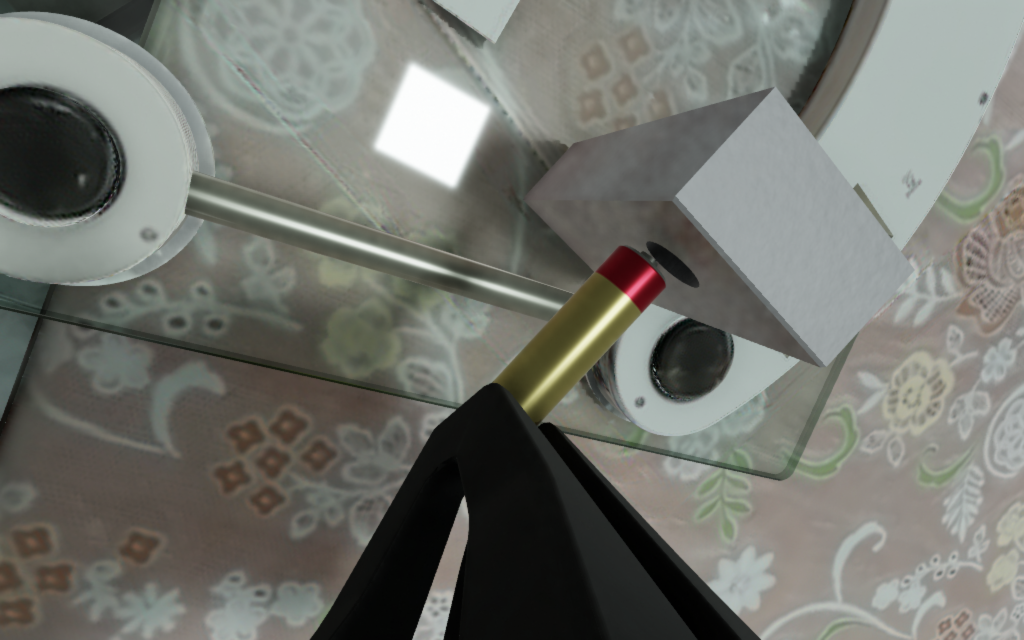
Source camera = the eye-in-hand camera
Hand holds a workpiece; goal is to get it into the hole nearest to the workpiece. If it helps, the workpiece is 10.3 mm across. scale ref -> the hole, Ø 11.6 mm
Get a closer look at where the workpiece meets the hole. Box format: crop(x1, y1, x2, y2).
crop(480, 170, 790, 480)
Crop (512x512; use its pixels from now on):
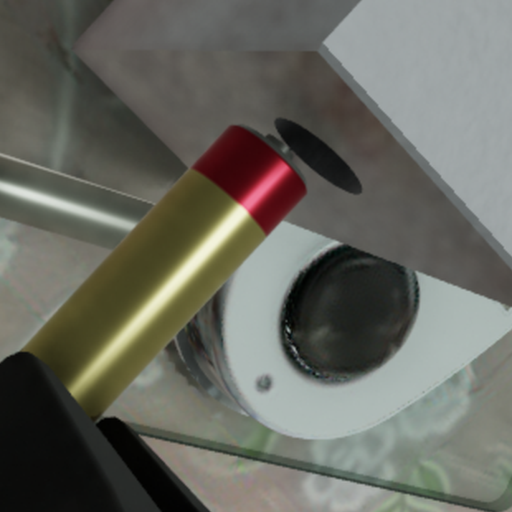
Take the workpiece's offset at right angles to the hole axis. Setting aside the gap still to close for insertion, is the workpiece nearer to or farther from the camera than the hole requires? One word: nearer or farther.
nearer
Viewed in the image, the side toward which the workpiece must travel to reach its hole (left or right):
Right
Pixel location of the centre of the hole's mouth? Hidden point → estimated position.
(317, 156)
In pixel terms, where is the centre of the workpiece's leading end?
(280, 145)
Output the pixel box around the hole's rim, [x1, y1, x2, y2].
[274, 117, 362, 194]
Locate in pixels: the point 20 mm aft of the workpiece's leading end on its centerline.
(143, 293)
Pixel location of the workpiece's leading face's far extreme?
(274, 153)
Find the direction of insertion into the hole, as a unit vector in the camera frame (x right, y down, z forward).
[0.68, -0.74, 0.01]
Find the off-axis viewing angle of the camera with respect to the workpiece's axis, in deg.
78
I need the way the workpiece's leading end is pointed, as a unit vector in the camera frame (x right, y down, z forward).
[0.68, -0.73, -0.01]
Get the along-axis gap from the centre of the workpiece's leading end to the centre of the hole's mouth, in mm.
2.8
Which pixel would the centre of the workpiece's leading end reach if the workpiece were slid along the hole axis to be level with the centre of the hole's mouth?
(299, 125)
